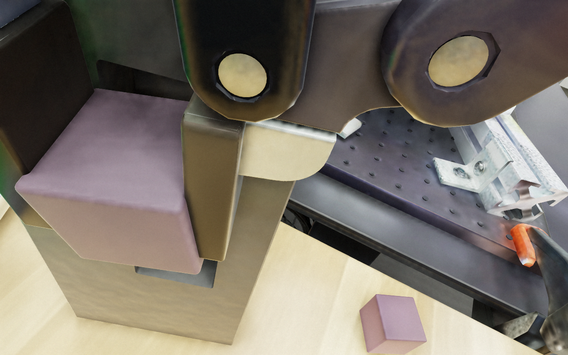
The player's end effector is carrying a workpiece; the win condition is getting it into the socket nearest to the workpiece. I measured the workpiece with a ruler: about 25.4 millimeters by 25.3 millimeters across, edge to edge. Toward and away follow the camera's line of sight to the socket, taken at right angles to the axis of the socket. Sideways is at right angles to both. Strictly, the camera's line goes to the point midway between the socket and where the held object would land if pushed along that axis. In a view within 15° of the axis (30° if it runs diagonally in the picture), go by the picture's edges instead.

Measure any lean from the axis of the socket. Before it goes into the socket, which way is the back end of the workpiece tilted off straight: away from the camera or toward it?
The back end is tilted 6° away from the camera.

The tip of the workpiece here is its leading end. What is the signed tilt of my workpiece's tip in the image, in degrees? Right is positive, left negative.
-3°

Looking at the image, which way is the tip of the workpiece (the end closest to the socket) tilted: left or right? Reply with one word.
left

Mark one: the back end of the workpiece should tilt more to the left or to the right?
left

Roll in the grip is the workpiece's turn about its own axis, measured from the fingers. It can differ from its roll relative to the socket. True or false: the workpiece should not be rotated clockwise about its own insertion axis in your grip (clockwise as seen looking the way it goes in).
False

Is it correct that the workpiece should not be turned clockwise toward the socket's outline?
No

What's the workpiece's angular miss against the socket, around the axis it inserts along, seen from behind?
8 degrees counterclockwise

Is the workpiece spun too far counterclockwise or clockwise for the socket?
Counterclockwise
